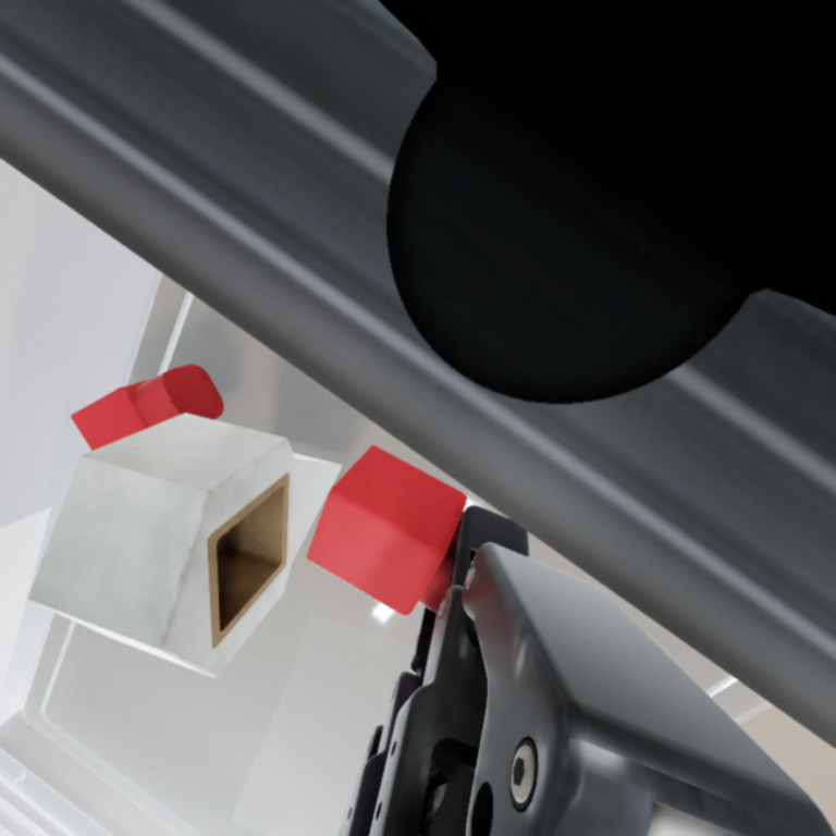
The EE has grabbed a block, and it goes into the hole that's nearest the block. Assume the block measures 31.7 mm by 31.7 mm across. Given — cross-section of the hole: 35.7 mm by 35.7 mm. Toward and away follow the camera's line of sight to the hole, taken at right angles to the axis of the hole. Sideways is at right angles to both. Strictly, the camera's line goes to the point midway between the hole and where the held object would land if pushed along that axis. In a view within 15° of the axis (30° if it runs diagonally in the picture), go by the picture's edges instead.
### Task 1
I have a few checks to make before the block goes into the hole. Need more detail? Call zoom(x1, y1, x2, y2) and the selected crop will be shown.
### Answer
zoom(200, 250, 640, 690)
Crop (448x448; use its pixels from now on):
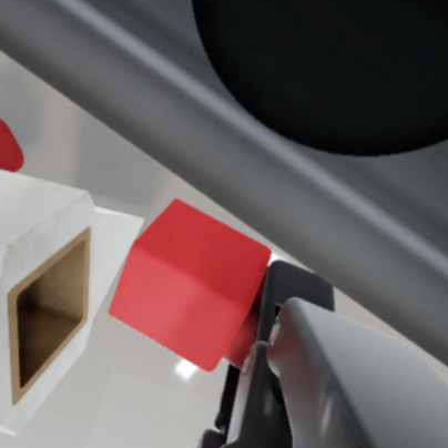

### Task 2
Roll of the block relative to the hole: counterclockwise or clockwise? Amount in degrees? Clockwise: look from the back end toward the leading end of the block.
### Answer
5° counterclockwise

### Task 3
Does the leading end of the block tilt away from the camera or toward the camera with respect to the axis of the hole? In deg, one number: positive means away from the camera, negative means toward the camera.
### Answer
-9

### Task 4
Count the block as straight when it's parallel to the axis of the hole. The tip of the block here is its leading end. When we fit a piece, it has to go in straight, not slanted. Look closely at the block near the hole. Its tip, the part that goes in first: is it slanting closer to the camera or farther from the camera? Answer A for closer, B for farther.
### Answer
A

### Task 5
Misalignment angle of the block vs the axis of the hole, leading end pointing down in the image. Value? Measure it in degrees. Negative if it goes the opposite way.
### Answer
-13

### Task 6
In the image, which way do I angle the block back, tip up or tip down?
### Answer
Tip down

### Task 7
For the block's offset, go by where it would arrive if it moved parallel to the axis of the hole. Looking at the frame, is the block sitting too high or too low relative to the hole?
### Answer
Too high

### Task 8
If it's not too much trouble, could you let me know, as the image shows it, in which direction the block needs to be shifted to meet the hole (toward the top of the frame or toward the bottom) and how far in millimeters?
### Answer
Toward the bottom of the frame, 24.9 mm
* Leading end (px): (143, 253)
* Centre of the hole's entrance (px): (54, 309)
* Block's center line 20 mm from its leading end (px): (195, 282)
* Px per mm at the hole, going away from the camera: 1.4
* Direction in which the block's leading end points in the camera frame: [-0.88, -0.46, 0.12]
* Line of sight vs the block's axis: 79°
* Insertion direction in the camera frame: [-0.96, -0.22, 0.20]
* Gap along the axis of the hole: 23.9 mm
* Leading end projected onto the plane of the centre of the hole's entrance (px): (79, 236)
